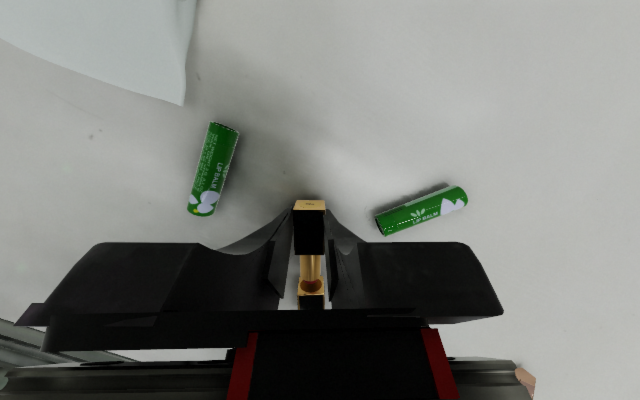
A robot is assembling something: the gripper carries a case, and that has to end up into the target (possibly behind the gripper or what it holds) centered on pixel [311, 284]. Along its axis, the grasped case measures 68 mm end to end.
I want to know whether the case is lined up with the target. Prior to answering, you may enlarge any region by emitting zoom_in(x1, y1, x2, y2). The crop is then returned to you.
zoom_in(260, 220, 370, 330)
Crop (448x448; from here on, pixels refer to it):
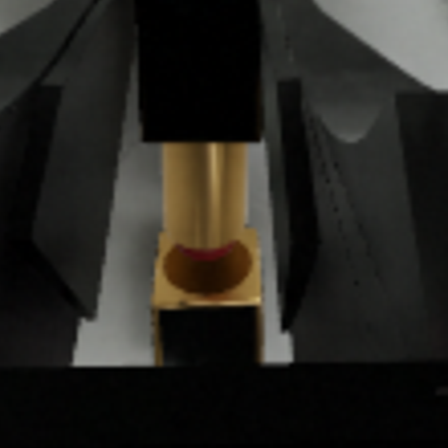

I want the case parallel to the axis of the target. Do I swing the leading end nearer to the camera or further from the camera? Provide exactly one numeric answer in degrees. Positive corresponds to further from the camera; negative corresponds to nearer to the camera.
-2.2

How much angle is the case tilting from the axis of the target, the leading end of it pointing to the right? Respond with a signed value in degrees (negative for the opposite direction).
-1.3

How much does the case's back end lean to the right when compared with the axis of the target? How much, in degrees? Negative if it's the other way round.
1.3

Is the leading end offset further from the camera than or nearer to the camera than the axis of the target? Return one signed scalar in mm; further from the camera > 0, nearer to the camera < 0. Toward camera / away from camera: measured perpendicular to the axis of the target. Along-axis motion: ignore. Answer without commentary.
-3.1

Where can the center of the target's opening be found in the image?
(207,262)

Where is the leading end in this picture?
(205,241)

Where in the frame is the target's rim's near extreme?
(208,295)

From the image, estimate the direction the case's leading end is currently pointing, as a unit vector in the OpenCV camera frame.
[-0.01, 0.95, 0.30]

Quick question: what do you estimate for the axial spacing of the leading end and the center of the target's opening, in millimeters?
7.9 mm

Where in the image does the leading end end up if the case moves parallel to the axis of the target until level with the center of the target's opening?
(206,272)

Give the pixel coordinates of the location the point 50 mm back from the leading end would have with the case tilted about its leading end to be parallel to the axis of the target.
(197,21)
